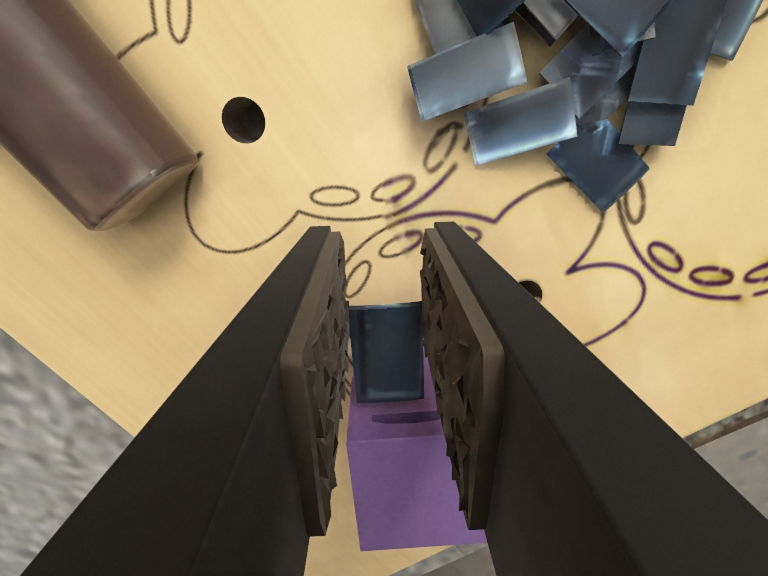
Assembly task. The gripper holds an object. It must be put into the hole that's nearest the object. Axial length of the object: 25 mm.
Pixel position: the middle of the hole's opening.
[411, 417]
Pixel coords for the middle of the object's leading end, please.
[390, 400]
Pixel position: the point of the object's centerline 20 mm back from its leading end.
[385, 324]
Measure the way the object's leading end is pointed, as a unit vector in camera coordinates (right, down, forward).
[0.06, 0.92, 0.40]
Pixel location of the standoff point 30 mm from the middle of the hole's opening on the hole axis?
[405, 296]
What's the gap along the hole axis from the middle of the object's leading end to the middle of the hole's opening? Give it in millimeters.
2.4 mm
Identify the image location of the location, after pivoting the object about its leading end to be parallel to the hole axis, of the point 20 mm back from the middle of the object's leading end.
[385, 324]
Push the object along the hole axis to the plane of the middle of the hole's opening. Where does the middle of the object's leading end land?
[391, 408]
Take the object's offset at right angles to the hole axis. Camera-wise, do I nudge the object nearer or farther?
nearer
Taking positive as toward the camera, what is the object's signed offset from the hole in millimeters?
-3.4 mm
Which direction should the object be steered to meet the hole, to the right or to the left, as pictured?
It should be steered to the right.
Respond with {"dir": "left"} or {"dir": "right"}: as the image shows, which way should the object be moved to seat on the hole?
{"dir": "right"}
